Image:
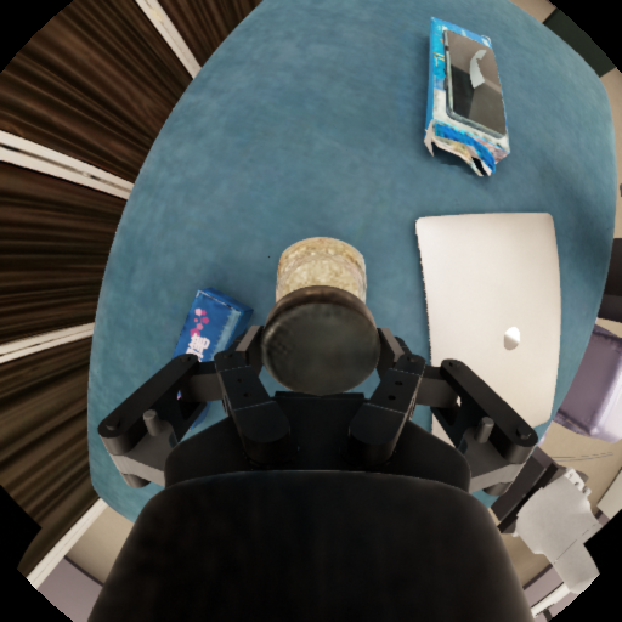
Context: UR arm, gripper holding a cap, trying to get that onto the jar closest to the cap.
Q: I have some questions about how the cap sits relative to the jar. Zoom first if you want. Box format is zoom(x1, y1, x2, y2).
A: zoom(220, 210, 470, 460)
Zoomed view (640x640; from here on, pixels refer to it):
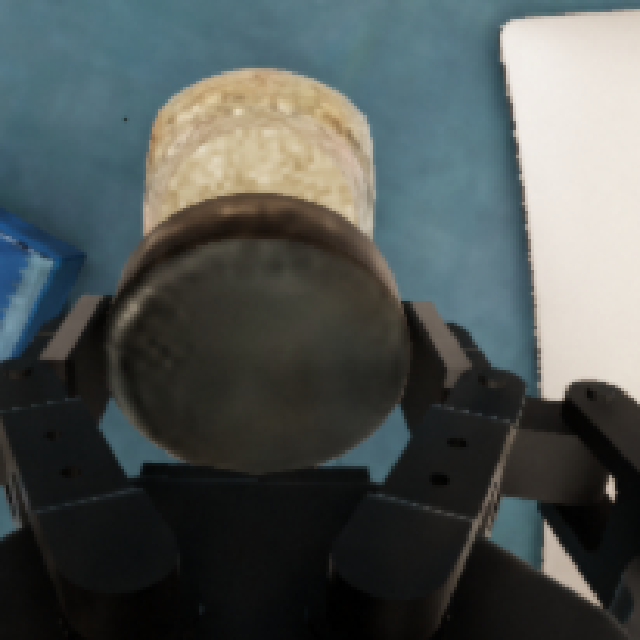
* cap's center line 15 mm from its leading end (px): [255, 362]
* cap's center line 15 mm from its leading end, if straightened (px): [256, 337]
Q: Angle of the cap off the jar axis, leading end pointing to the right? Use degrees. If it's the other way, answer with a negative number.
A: 0
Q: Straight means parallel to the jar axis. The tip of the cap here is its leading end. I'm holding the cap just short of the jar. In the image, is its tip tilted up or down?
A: Up
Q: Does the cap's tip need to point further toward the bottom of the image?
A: Yes
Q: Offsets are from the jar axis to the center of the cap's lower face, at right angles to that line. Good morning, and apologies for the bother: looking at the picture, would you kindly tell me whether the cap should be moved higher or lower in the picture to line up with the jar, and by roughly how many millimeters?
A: Higher, by 18.6 mm
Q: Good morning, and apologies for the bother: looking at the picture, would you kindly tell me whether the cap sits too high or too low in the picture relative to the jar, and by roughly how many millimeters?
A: Too low, by 18.6 mm
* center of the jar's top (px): [258, 228]
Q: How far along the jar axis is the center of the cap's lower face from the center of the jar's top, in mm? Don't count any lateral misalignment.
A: Unclear from nearly end-on: roughly 22 to 42 mm. A side view would settle it.
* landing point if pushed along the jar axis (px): [257, 295]
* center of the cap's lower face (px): [256, 321]
